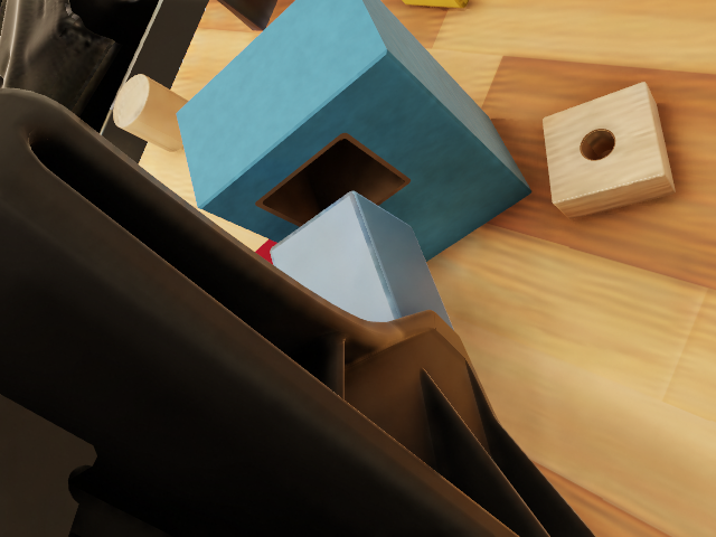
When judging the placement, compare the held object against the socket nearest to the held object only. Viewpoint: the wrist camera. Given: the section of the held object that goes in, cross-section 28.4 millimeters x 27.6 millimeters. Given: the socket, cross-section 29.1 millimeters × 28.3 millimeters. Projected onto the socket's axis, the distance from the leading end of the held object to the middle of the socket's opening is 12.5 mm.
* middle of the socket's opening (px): (335, 192)
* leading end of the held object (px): (341, 236)
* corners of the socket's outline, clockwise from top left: (260, 203), (343, 136), (406, 181), (329, 237)
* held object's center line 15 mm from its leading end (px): (358, 284)
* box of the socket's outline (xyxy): [260, 136, 406, 237]
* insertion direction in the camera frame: [-0.30, -0.81, 0.50]
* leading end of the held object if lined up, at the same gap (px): (349, 228)
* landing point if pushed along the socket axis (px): (328, 199)
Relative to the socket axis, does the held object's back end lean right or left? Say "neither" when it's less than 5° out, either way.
neither
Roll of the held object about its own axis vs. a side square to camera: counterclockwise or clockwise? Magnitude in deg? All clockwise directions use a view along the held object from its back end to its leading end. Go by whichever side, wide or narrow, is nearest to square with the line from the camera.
27.6° counterclockwise
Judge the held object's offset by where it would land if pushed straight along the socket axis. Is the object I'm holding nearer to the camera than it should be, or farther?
It's farther than it should be.
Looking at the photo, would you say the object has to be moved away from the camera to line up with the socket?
No
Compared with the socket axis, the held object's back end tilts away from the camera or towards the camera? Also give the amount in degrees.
0.5° away
